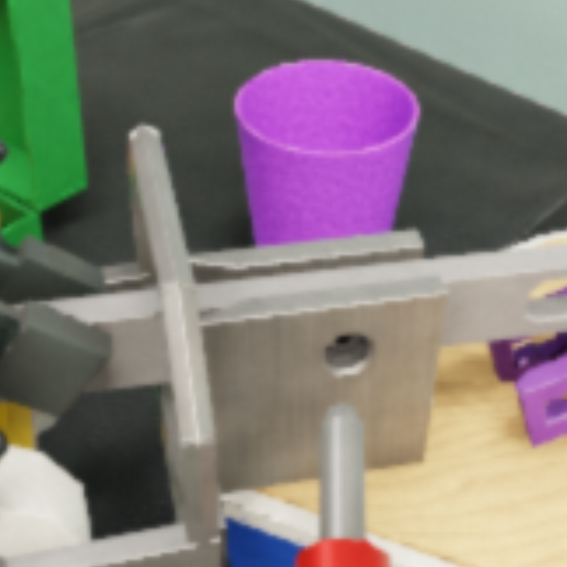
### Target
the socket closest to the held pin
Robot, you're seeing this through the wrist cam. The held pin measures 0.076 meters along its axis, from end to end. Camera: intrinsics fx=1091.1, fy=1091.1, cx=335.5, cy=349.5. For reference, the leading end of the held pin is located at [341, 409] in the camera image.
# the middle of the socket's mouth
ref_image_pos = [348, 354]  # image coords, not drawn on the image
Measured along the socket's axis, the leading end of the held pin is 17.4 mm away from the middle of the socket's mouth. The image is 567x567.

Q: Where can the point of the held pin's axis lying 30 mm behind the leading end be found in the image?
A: [342, 546]

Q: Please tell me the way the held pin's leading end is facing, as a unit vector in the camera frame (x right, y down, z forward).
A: [0.00, -0.75, 0.66]

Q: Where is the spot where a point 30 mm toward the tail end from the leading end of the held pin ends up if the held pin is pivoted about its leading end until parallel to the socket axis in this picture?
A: [383, 532]

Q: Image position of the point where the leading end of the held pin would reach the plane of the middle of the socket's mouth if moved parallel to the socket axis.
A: [321, 348]

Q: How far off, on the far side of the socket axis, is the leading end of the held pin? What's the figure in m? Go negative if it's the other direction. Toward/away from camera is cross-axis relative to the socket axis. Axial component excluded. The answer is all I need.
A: -0.0042

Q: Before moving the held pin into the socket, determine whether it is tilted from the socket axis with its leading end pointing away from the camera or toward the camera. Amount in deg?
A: Toward, 2°

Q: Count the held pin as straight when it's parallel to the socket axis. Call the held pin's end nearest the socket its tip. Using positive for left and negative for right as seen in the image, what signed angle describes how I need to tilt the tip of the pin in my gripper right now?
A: 14°

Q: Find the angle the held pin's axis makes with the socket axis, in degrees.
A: 14°
